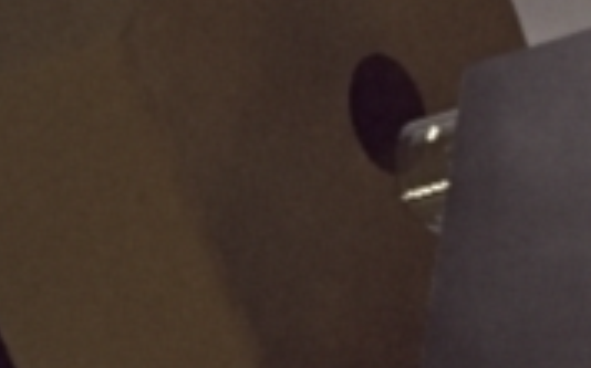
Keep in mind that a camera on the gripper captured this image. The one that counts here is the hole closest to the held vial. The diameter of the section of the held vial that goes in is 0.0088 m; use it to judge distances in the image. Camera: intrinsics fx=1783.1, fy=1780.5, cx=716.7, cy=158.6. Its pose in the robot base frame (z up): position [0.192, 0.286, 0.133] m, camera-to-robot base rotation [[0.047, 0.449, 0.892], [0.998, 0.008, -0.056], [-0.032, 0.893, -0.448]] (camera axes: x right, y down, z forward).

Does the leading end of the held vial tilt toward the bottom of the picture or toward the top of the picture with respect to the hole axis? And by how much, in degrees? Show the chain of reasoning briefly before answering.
Leading end at [423, 178]
10 mm back along its center line: [532, 147]
If it were straight, that would be at [531, 153]
The difference has a component of 5.5 px toward the top of the picture
At about 13.35 px/mm, that's 5.5 / 13.35 = 0.4 mm
Its back end leans asin(0.4 / 10) = 2° that way, so its leading end points toward the bottom of the picture
Answer: Down, 2°

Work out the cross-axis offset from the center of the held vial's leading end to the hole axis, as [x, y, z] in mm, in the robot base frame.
[-2.3, -1.1, -4.9]

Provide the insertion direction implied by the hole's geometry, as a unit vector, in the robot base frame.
[0.43, -0.90, 0.00]
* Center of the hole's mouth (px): [389, 114]
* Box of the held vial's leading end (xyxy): [388, 123, 457, 233]
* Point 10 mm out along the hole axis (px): [495, 88]
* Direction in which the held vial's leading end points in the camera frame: [-0.88, 0.23, 0.41]
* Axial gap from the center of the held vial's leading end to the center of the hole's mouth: 2.1 mm
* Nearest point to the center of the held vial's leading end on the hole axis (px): [410, 108]
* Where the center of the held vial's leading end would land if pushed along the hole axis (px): [401, 183]
